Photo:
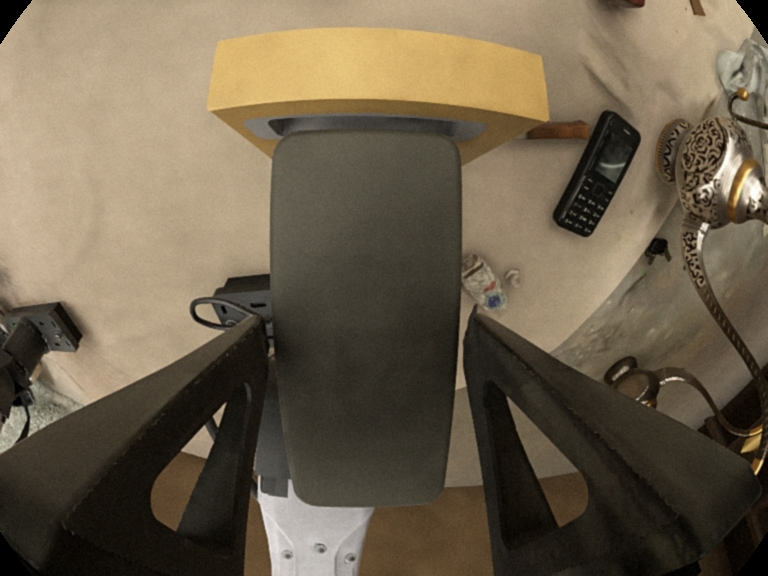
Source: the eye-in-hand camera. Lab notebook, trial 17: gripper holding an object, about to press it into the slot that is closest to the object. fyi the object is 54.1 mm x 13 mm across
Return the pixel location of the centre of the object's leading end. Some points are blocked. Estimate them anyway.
[367, 133]
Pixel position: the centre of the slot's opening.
[366, 125]
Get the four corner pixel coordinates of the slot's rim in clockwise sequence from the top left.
[264, 120], [468, 123], [450, 139], [279, 136]
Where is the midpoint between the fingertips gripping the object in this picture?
[366, 333]
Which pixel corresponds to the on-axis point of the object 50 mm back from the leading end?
[365, 303]
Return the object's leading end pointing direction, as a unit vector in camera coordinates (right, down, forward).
[0.00, -0.99, -0.11]
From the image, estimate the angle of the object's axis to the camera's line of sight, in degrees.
68°
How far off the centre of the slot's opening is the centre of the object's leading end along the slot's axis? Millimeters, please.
4.1 mm
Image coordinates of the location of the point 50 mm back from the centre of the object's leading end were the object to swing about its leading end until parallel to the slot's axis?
[365, 300]
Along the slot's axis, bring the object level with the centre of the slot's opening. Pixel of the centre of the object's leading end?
[367, 121]
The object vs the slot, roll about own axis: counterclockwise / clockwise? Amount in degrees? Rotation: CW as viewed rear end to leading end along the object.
counterclockwise, 1°
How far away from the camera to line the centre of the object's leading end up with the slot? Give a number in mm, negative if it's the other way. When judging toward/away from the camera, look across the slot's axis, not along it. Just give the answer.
+4.7
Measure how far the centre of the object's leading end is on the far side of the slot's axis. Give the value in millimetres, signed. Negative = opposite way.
-4.7
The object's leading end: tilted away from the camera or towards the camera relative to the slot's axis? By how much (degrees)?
away, 4°
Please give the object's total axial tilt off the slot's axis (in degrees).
4°
